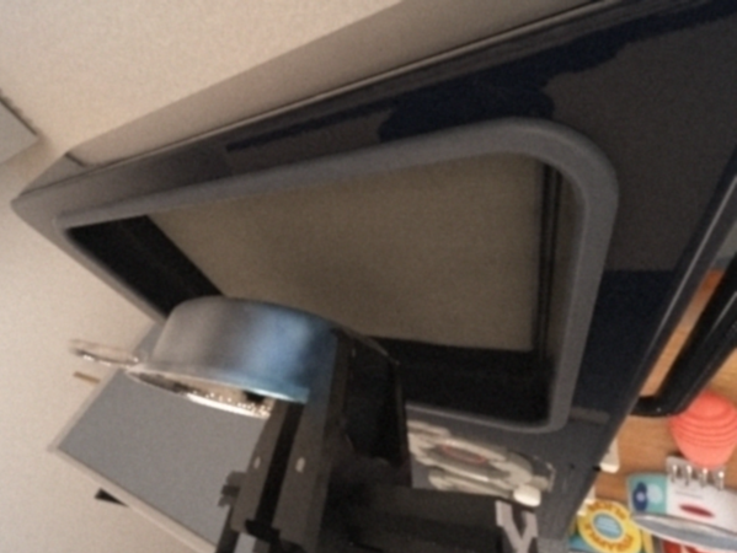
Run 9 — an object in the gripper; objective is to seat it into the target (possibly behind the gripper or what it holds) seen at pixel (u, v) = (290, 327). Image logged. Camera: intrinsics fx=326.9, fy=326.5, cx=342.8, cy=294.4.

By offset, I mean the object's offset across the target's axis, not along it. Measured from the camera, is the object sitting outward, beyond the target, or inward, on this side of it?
Inward

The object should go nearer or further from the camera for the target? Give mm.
Further, 8.2 mm.

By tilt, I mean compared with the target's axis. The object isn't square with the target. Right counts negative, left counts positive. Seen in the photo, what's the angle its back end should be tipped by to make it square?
11°

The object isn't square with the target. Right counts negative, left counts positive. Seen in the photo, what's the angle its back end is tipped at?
-11°

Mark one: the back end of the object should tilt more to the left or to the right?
left

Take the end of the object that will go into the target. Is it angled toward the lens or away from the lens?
Toward the lens

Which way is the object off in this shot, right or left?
It's off to the right.
